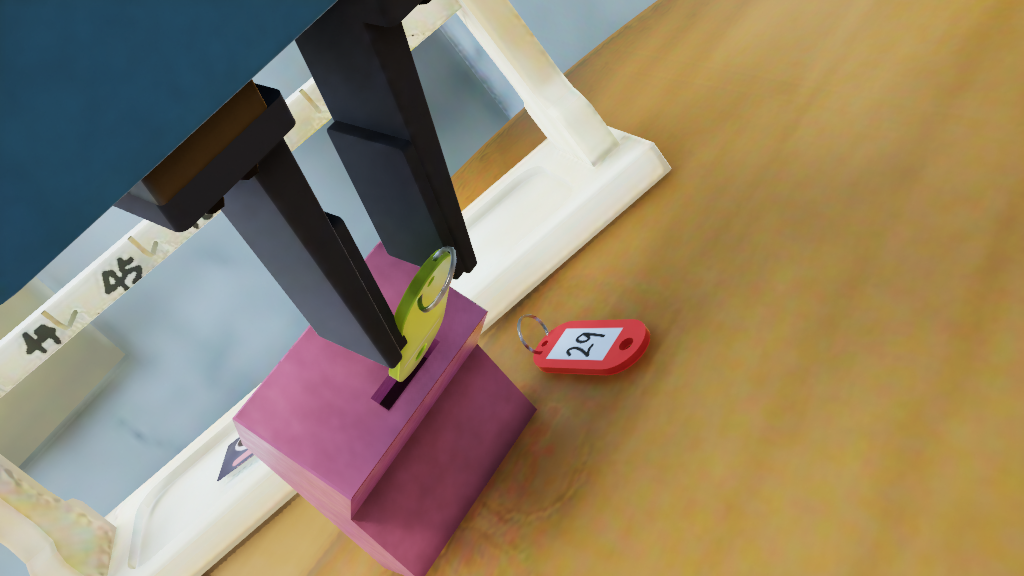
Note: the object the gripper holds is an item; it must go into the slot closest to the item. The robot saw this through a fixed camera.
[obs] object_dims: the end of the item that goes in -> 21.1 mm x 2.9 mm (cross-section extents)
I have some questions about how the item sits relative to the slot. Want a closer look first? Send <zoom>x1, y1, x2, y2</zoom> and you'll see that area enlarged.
<zoom>290, 200, 540, 450</zoom>
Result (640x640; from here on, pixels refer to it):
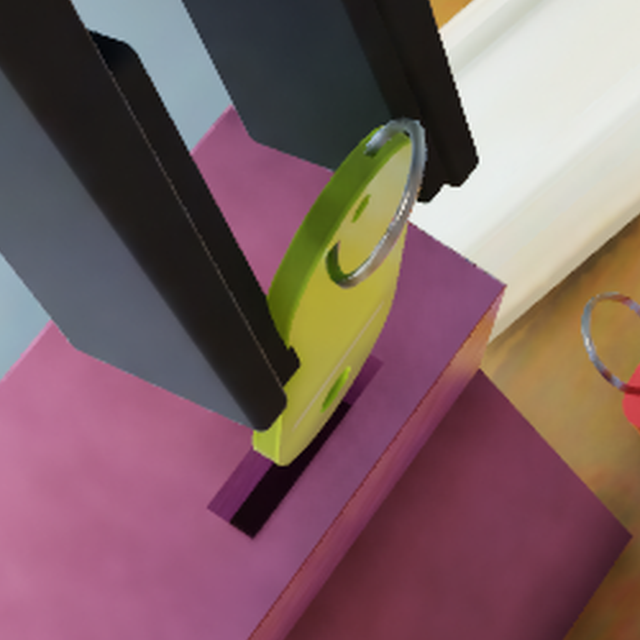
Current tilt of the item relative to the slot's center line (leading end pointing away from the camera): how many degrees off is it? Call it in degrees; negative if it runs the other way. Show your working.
If it were straight, the item would be seen about 20° from end-on
It's seen about 22° from end-on
Its tail end leans 22 - 20 = 2° farther from the camera, so its leading end points closer to the camera
Final answer: -2
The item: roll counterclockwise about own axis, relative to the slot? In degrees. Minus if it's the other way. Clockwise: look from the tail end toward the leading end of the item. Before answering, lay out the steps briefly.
Across its leading end, its midline runs from (308, 399) to (332, 414)
Matched to the slot, that would run from (308, 399) to (331, 414)
So it's rolled about 2° counterclockwise
Final answer: 2
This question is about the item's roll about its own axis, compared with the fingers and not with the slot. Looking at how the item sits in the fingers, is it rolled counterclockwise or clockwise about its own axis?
counterclockwise
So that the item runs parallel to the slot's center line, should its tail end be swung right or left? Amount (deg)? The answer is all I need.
1° right
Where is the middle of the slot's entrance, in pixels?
(296, 434)
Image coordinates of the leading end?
(320, 406)
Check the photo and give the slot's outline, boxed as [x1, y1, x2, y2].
[205, 332, 384, 539]
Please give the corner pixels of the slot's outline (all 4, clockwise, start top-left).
(338, 332), (384, 363), (253, 539), (205, 507)
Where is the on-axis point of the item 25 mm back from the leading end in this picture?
(333, 304)
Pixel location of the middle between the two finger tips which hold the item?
(276, 249)
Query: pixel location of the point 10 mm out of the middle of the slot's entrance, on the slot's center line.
(302, 401)
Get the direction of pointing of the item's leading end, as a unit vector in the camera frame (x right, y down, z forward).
[-0.14, 0.45, 0.88]
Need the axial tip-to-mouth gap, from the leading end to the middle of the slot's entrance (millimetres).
10.6
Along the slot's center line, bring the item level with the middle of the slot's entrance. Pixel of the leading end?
(313, 441)
